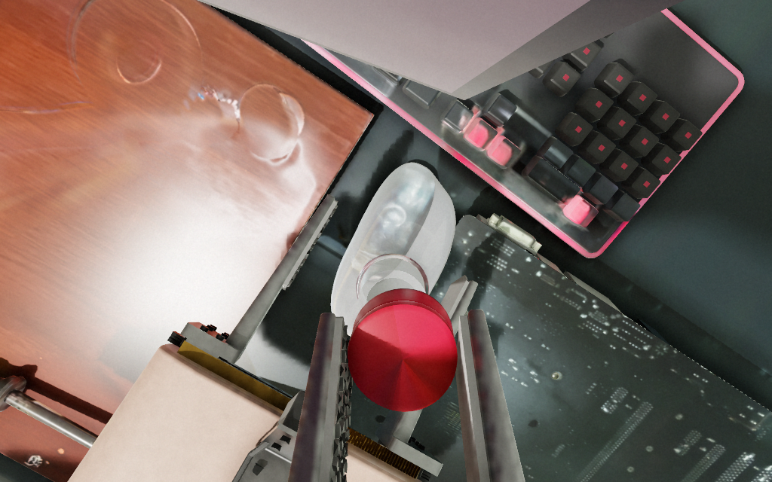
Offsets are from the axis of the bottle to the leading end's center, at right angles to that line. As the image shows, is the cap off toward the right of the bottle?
Yes
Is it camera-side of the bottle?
Yes.
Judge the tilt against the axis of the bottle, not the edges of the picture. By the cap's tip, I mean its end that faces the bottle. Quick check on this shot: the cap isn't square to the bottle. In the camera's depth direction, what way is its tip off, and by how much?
Away from the camera, 5°
